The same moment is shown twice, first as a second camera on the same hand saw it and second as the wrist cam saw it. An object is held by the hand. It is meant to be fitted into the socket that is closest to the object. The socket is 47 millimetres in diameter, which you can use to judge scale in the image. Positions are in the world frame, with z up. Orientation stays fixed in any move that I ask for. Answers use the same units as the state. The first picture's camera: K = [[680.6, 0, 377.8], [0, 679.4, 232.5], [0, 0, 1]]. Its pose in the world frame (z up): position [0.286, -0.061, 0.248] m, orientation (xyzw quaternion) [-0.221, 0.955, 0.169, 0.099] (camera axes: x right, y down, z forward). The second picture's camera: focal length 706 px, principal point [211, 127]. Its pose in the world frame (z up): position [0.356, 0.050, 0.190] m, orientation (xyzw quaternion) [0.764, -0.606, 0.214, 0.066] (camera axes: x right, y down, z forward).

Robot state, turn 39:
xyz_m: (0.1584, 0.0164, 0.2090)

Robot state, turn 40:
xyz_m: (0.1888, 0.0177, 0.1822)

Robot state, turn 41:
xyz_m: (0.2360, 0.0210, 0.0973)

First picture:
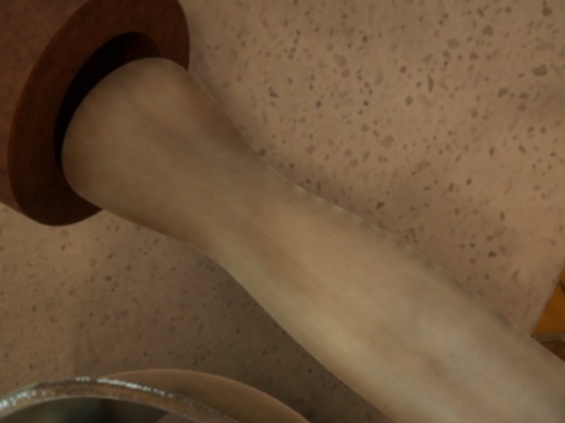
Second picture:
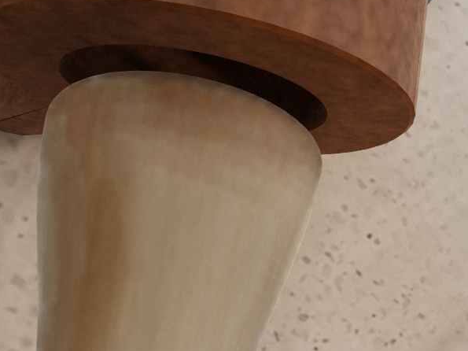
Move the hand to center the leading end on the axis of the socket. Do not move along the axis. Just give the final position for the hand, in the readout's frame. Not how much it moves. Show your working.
Now at (0.2360, 0.0210, 0.0973)
Move by (0.0000, -0.0012, -0.0035)
x: 0.2360 + 0.0000 = 0.2360
y: 0.0210 - 0.0012 = 0.0198
z: 0.0973 - 0.0035 = 0.0938
So: (0.2360, 0.0198, 0.0938)
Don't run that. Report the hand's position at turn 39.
(0.1584, 0.0164, 0.2090)
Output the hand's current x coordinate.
0.2360 m
